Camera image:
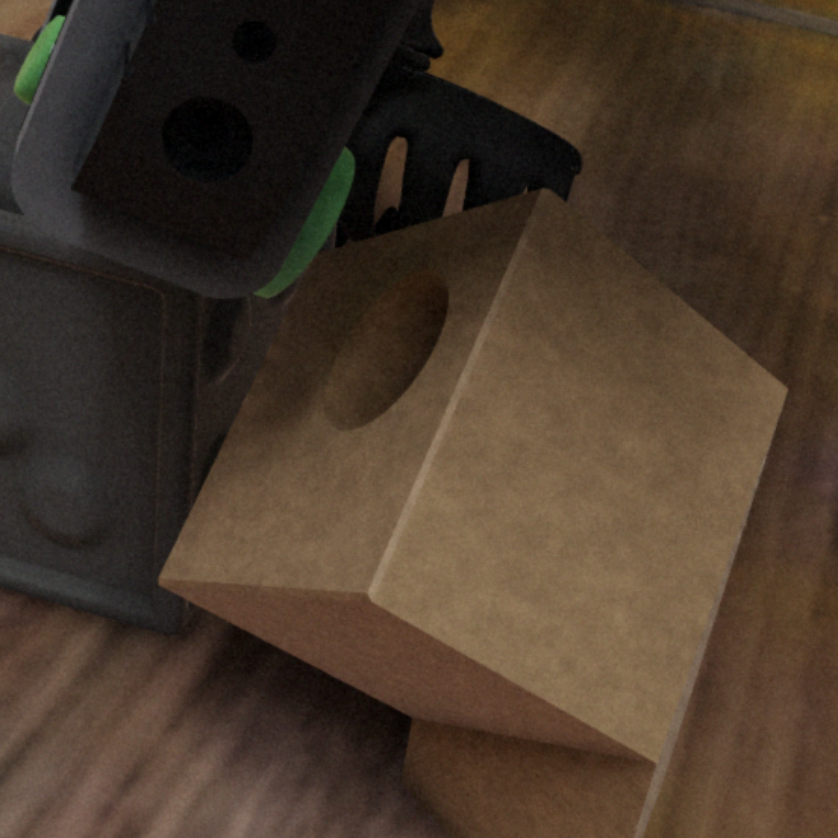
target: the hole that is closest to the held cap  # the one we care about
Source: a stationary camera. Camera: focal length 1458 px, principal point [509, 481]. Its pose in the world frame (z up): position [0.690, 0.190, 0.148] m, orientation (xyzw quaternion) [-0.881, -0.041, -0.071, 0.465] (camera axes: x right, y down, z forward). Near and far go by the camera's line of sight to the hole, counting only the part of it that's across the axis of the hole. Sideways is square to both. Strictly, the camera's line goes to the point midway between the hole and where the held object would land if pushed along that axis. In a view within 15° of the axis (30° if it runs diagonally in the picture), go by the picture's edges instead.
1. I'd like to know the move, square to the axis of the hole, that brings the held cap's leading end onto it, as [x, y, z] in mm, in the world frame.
[-1.0, -5.4, -3.1]
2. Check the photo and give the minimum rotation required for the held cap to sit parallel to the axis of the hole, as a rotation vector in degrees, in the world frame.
[0, 4, 1]
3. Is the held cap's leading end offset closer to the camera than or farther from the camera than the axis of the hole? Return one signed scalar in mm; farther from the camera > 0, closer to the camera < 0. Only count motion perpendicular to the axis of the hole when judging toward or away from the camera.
3.5
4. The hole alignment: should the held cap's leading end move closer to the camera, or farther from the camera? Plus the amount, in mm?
3.5 mm closer
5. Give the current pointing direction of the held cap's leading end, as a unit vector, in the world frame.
[0.85, 0.16, -0.50]
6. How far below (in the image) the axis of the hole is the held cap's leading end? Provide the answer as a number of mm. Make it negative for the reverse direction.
-5.2
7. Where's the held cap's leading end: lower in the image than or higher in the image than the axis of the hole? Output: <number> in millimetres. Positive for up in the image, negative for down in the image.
5.2
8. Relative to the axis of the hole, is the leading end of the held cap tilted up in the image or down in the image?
up
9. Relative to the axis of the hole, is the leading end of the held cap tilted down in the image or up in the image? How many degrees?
3° up
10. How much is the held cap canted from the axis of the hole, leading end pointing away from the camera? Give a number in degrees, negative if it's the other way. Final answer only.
-3
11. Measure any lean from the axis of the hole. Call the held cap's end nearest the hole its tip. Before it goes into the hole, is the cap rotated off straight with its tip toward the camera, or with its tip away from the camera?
It's rotated with its tip toward the camera.
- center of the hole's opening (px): [384, 349]
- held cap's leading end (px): [305, 224]
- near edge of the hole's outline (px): [418, 375]
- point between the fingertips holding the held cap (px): [166, 116]
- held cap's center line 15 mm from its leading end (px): [161, 133]
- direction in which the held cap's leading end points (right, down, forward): [0.76, 0.44, 0.48]
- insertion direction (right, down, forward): [0.70, 0.47, 0.53]
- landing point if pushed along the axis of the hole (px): [403, 295]
